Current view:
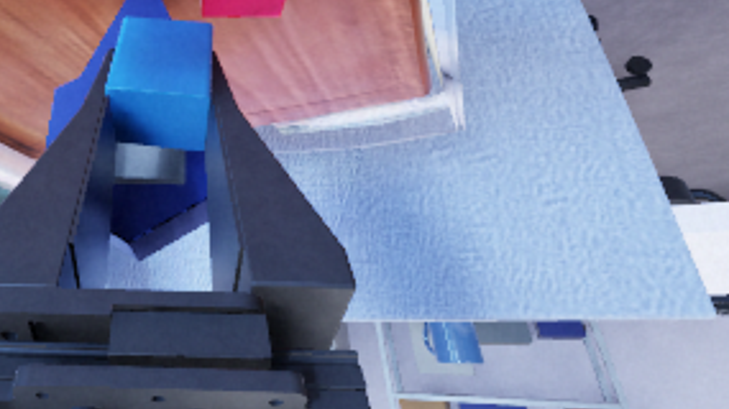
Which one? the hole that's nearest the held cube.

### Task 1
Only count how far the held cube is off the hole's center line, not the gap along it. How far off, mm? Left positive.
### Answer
-11.4 mm
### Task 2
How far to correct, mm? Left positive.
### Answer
11.4 mm
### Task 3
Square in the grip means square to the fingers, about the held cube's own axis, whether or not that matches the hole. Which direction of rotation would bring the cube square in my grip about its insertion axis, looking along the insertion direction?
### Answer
Counterclockwise
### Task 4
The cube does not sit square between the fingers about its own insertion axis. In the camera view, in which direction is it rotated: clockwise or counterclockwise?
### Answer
Clockwise
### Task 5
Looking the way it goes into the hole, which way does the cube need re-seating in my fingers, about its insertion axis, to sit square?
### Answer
Counterclockwise
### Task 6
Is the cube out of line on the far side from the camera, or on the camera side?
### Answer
On the far side from the camera, 2.2 mm.
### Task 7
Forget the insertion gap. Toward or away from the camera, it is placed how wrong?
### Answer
Too far away from the camera
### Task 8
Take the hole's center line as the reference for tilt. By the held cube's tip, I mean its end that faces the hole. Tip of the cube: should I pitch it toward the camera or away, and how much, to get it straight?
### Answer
Away, 9.4°
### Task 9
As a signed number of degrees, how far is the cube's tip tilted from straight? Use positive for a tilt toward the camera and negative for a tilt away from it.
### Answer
+9.4°
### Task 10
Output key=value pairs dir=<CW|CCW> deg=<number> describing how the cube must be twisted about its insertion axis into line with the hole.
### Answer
dir=CCW deg=4.6
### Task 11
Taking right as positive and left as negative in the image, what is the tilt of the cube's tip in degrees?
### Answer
-5.5°
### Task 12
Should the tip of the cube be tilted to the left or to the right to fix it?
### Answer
The tip should be tilted to the right.
